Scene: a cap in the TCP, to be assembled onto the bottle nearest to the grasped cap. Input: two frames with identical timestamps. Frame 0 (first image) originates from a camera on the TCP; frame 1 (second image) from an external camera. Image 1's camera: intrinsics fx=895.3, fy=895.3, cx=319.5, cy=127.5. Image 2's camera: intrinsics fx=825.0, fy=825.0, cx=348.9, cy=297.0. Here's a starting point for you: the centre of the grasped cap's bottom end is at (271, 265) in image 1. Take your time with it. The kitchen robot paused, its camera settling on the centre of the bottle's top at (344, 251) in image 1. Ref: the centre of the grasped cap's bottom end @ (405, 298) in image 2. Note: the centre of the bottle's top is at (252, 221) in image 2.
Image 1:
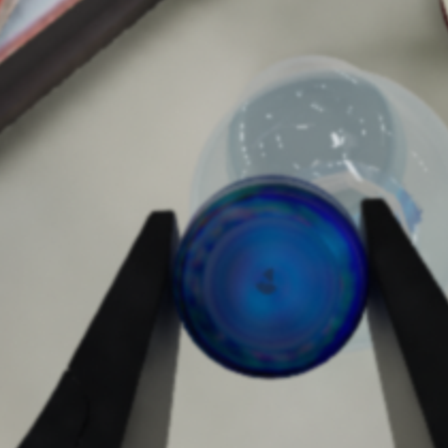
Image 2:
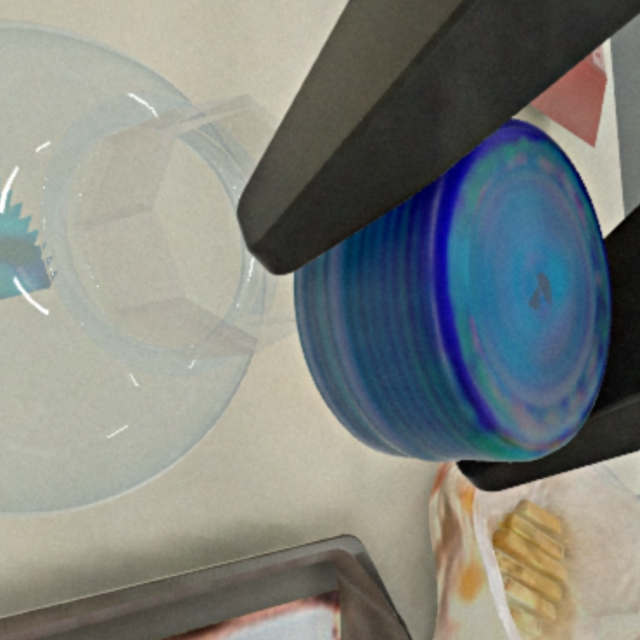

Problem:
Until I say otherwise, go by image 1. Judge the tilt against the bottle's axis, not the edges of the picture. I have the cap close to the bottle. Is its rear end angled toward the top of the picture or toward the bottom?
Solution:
Top
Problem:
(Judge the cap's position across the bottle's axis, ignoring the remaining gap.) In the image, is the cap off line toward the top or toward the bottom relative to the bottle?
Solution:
Toward the top
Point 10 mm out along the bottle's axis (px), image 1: (347, 264)
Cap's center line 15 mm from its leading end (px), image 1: (271, 283)
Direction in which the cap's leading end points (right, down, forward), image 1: [-0.05, -0.04, 1.00]
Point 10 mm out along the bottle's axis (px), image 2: (322, 203)
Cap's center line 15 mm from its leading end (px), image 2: (532, 286)
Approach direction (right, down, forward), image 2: [-0.75, 0.12, 0.65]
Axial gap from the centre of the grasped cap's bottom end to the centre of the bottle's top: 12 mm
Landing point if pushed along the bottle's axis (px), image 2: (322, 310)
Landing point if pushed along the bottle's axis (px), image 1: (272, 248)
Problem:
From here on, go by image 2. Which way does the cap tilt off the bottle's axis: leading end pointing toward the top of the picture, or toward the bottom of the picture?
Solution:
Up
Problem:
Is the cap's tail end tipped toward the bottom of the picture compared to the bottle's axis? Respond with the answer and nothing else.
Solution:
Yes
